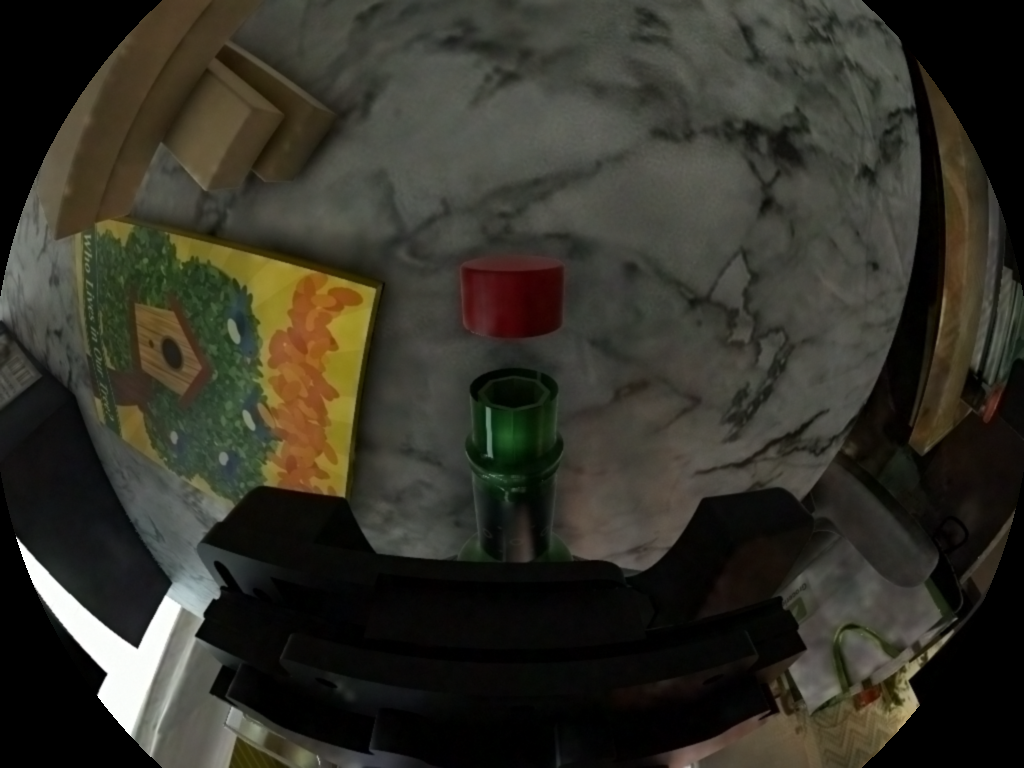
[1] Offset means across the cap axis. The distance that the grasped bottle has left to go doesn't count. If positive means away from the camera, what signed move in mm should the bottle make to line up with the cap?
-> +1.6 mm
